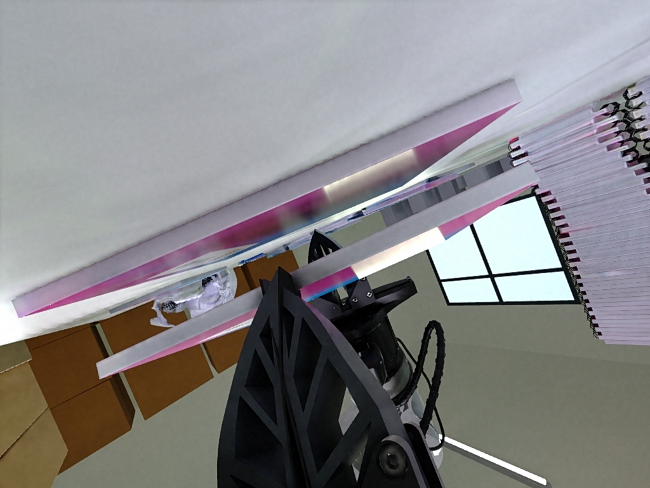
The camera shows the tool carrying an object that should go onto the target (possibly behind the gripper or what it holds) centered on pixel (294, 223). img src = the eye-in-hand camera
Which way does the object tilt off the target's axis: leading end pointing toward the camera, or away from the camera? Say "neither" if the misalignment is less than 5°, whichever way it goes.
away
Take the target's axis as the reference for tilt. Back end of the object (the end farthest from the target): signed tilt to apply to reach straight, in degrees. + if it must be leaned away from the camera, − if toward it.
13.6°
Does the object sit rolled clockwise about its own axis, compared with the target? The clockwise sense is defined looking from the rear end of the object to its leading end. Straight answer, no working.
no
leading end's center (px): (326, 277)
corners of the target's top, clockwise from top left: (16, 318), (524, 99), (402, 186), (226, 259)
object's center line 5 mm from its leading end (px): (329, 283)
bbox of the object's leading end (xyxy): [96, 161, 528, 363]
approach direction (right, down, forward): [-0.38, -0.92, -0.03]
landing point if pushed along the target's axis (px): (303, 220)
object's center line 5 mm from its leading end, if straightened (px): (329, 283)
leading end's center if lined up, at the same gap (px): (318, 281)
